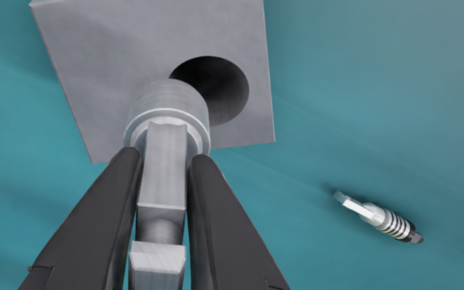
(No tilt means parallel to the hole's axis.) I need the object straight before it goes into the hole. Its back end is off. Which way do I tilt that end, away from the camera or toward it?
Away from the camera.
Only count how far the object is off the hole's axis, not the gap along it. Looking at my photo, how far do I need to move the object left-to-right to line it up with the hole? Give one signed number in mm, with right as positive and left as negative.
+11.1 mm
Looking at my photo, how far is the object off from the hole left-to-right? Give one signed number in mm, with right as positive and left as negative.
-11.1 mm
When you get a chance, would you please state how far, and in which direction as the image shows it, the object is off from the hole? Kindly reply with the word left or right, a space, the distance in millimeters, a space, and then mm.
left 11.1 mm
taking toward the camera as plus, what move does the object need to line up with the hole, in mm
-6.5 mm
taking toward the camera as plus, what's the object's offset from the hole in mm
+6.5 mm
